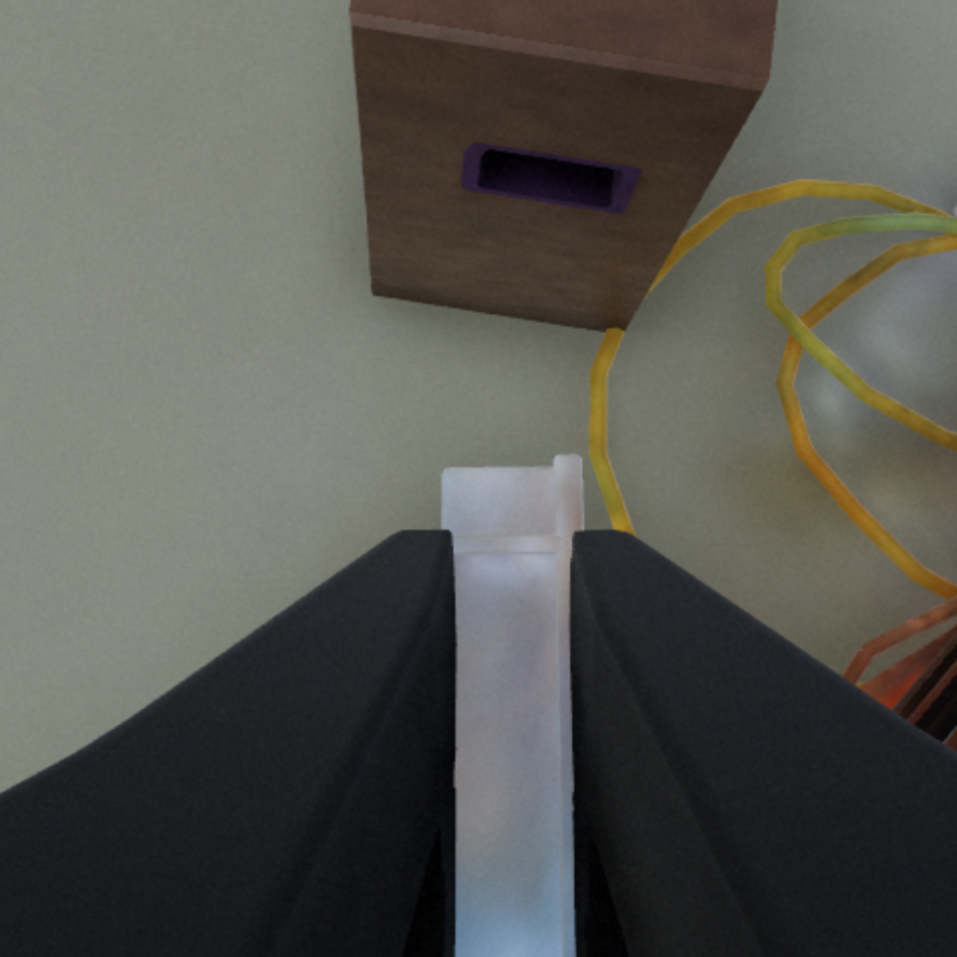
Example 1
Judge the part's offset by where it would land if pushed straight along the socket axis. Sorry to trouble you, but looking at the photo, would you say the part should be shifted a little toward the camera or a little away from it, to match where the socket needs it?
away
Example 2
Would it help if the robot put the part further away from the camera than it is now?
Yes
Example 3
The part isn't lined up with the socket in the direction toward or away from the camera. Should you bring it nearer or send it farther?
Farther
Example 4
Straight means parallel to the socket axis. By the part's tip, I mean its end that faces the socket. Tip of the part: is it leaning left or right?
Left.
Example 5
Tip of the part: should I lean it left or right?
Right.
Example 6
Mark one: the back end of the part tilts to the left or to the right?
right
